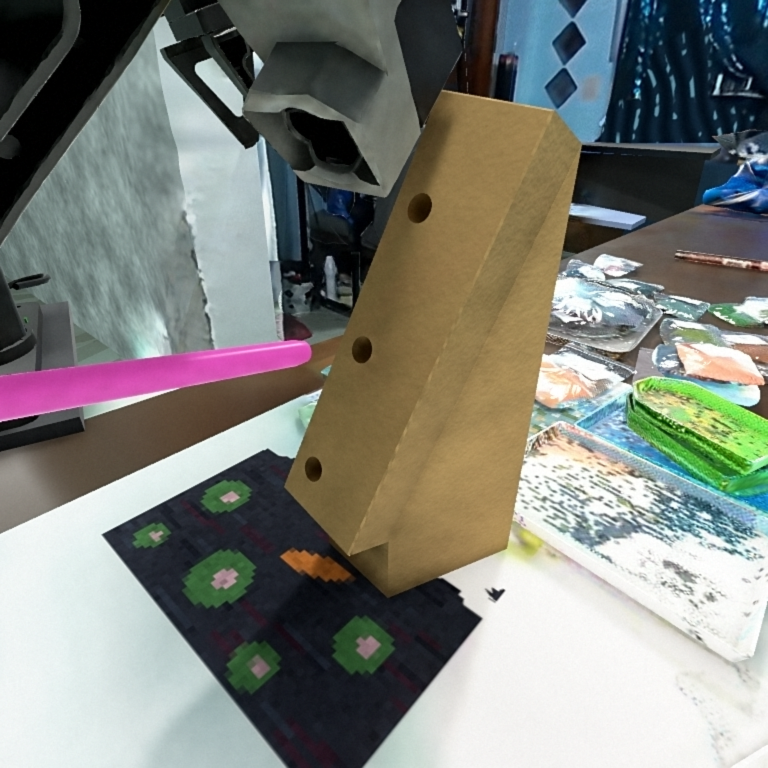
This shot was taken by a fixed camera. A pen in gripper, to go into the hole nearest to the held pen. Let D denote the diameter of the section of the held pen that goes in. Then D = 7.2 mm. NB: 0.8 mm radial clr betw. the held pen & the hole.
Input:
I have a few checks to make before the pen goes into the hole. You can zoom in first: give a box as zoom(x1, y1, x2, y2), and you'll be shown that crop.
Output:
zoom(200, 220, 430, 450)
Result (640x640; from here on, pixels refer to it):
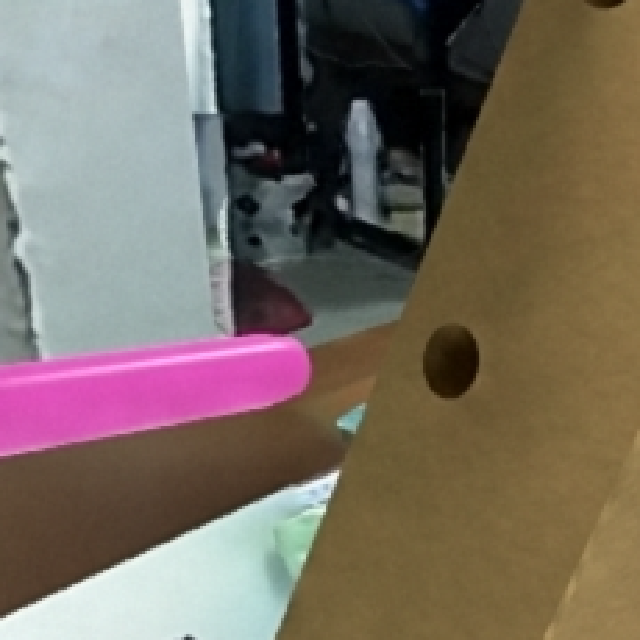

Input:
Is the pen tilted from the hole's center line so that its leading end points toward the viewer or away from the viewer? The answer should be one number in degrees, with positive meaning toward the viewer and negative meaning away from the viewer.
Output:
-8

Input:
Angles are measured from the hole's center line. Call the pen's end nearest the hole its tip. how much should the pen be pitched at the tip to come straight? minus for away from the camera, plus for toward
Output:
+8°

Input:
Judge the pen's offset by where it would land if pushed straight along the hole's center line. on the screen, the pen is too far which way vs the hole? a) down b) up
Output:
a

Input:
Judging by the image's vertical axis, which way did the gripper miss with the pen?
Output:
Down
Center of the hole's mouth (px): (450, 361)
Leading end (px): (287, 366)
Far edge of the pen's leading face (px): (263, 364)
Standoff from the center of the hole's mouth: 24.0 mm
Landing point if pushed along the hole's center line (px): (446, 381)
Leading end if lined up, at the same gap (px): (291, 343)
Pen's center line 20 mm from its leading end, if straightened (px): (118, 350)
